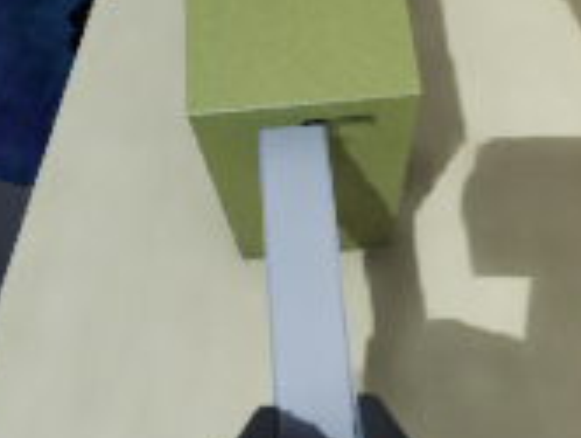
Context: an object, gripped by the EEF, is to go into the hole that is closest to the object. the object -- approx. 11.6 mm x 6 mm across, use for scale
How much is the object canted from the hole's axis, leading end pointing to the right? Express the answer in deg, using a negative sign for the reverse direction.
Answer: 0
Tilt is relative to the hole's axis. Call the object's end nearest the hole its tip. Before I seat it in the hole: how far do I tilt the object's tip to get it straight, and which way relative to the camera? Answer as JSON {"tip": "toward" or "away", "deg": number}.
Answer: {"tip": "toward", "deg": 3}
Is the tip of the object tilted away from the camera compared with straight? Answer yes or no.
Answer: yes
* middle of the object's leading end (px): (292, 135)
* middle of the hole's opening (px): (339, 127)
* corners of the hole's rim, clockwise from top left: (301, 120), (377, 113), (375, 133), (303, 140)
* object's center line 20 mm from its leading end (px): (301, 243)
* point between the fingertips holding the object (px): (316, 435)
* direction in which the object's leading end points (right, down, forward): [-0.07, -0.88, 0.47]
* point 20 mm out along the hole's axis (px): (352, 236)
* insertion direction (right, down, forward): [-0.07, -0.90, 0.43]
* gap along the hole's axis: 1.0 mm
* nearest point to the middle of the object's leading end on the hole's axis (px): (340, 132)
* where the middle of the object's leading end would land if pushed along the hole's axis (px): (292, 130)
